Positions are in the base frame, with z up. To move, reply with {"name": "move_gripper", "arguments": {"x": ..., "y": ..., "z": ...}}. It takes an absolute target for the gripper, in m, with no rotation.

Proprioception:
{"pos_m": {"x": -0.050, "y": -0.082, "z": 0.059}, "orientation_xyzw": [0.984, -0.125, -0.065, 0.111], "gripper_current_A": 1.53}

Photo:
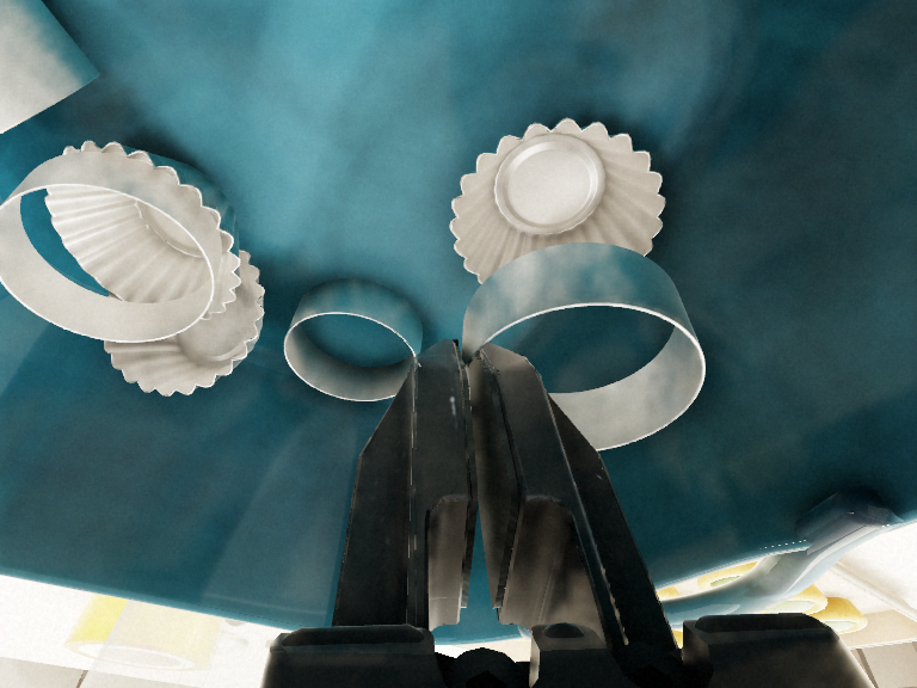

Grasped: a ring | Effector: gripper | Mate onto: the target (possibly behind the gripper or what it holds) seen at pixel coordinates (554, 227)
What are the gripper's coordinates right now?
{"x": -0.050, "y": -0.082, "z": 0.059}

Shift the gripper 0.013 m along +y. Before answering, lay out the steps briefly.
Now at {"x": -0.050, "y": -0.082, "z": 0.059}
Move by {"x": 0.000, "y": 0.013, "z": 0.000}
x: -0.050 + 0.000 = -0.050
y: -0.082 + 0.013 = -0.069
z: 0.059 + 0.000 = 0.059
Answer: {"name": "move_gripper", "arguments": {"x": -0.050, "y": -0.069, "z": 0.059}}

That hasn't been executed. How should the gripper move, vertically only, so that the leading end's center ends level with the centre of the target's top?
{"name": "move_gripper", "arguments": {"x": -0.050, "y": -0.082, "z": 0.029}}
